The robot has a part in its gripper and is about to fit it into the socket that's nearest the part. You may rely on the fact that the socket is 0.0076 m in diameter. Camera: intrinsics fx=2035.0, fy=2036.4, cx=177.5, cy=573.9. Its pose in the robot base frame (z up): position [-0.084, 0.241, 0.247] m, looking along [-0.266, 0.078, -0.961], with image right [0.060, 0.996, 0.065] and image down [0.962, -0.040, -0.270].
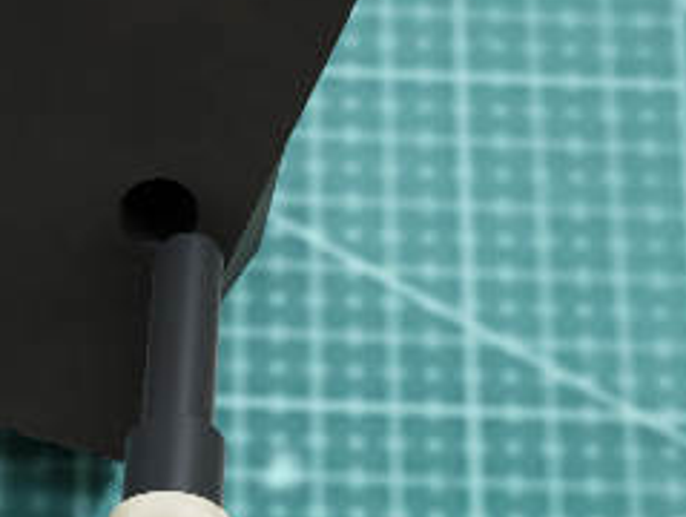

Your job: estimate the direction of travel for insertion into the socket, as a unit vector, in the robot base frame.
[-0.85, 0.06, -0.52]
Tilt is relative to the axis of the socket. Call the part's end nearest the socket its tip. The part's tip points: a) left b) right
b
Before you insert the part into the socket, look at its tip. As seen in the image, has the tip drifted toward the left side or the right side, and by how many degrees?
The right side, 5 degrees
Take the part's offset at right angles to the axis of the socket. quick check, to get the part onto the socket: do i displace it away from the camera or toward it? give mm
toward the camera, 2.7 mm
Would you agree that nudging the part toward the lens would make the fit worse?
No
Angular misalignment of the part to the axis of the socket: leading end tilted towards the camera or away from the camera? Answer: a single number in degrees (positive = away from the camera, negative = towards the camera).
-13
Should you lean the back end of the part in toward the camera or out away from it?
toward
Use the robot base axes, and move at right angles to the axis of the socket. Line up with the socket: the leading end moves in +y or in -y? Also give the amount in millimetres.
2.9 mm -y
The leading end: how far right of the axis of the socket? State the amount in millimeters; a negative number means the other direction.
+2.7
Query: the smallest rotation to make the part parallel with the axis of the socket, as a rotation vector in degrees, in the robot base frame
[-3, -13, 3]
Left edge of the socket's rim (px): (118, 215)
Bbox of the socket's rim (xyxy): [118, 178, 198, 247]
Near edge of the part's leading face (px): (188, 227)
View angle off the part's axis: 47°
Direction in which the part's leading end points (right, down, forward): [0.05, -0.83, 0.56]
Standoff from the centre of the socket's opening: 2.4 mm
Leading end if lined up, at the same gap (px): (159, 228)
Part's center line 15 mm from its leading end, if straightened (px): (193, 348)
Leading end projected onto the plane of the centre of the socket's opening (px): (188, 236)
